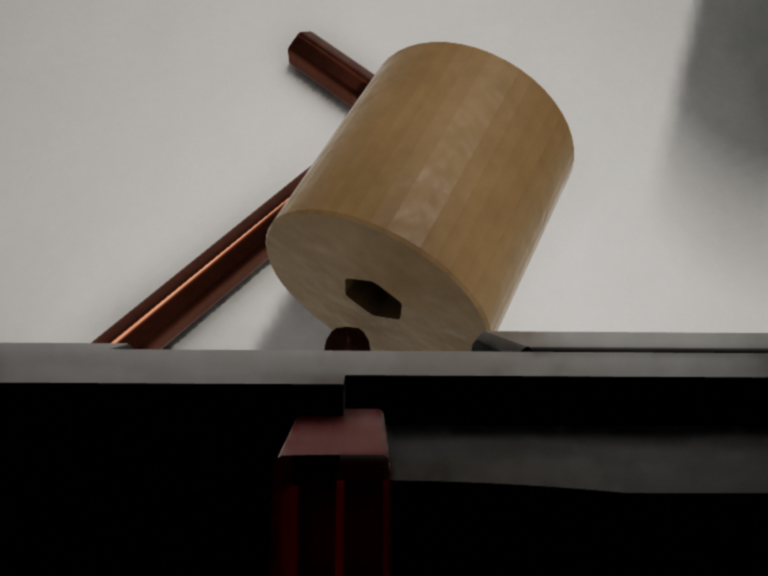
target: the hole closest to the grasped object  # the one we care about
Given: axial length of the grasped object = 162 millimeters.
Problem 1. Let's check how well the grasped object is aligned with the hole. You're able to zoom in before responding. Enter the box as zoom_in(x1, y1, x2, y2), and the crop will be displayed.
zoom_in(270, 220, 430, 380)
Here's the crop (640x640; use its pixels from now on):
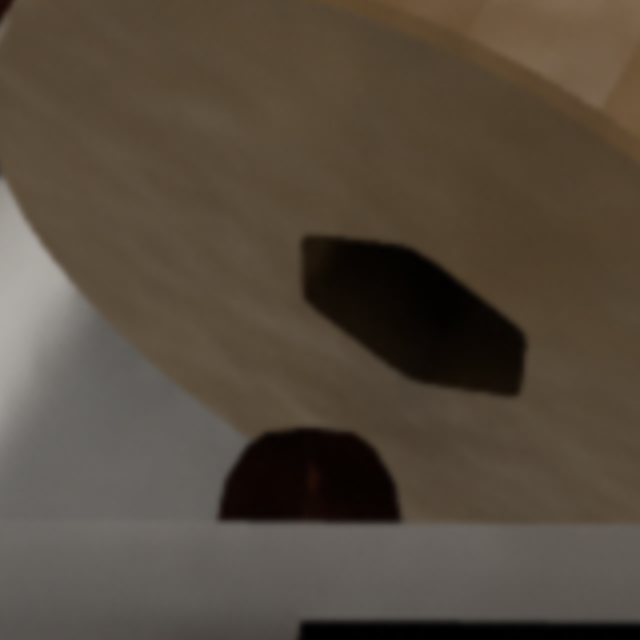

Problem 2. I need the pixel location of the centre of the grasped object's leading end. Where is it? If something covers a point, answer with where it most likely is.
(311, 437)

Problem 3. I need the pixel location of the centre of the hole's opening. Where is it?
(411, 316)

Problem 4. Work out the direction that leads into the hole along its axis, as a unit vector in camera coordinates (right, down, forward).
[0.44, -0.77, 0.46]

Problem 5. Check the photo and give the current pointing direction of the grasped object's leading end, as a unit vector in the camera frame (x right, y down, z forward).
[0.01, -0.96, 0.26]

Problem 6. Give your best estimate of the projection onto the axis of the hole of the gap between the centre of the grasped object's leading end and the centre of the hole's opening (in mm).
5.4 mm

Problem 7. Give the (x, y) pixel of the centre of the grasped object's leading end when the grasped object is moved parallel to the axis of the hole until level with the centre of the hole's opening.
(368, 339)

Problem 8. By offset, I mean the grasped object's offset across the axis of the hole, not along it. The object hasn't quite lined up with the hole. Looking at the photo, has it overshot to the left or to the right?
It has overshot to the left.

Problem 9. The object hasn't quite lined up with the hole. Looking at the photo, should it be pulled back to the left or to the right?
It should be pulled back to the right.

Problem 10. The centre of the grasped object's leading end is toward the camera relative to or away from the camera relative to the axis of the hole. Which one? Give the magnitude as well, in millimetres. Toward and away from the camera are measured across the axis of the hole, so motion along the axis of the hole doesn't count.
Away, 4.1 mm

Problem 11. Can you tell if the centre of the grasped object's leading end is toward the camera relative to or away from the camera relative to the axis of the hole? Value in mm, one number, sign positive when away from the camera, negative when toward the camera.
4.1

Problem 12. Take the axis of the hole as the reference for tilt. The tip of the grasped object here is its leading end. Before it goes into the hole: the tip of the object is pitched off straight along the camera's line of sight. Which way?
Toward the lens

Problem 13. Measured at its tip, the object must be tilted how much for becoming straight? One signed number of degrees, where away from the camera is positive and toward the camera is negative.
+10°

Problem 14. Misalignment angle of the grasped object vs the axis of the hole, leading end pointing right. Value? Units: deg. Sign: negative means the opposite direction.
-28

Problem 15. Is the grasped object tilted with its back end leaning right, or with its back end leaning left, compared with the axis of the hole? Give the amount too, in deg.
Right, 28°

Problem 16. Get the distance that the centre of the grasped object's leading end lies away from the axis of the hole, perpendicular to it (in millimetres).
4.2 mm
